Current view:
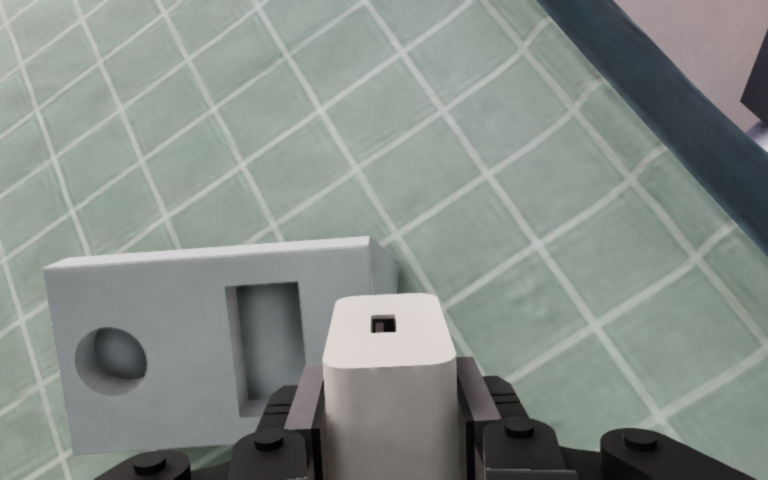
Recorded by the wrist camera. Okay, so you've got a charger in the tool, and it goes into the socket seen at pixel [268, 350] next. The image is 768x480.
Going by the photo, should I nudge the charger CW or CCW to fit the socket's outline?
Nudge it 2° CCW.
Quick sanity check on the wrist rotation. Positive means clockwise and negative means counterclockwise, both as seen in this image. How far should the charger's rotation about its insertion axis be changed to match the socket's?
-2°
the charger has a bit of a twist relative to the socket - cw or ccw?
cw
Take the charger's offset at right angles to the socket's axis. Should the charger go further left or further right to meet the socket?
left
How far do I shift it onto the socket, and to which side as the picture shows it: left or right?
38.6 mm to the left
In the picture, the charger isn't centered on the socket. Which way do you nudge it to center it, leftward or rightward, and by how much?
Leftward, 38.6 mm
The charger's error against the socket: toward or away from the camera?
Toward
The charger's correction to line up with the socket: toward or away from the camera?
Away
